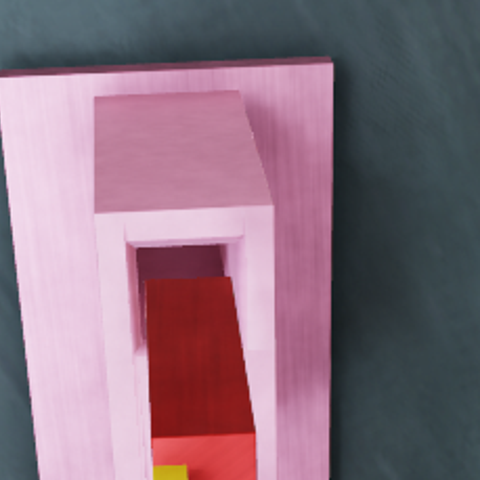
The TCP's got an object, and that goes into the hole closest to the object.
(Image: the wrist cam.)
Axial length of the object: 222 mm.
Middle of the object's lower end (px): (189, 319)
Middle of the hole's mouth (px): (187, 297)
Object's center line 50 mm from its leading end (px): (202, 450)
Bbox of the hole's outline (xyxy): [127, 238, 245, 354]
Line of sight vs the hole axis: 20 deg
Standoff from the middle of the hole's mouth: 32 mm
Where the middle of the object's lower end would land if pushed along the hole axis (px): (181, 256)
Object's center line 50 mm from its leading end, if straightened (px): (206, 443)
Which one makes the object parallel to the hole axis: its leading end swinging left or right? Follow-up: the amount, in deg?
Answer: Left, 1 deg
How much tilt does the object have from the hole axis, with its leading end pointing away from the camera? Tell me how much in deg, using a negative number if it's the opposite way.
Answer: -1
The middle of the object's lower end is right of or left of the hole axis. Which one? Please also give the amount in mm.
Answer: 0 mm
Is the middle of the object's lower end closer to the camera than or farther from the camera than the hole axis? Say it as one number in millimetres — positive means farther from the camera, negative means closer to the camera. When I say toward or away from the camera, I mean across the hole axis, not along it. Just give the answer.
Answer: -8
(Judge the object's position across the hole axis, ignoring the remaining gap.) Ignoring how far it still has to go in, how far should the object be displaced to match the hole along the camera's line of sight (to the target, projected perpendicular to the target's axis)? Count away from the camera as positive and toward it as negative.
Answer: +8 mm
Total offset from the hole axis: 8 mm
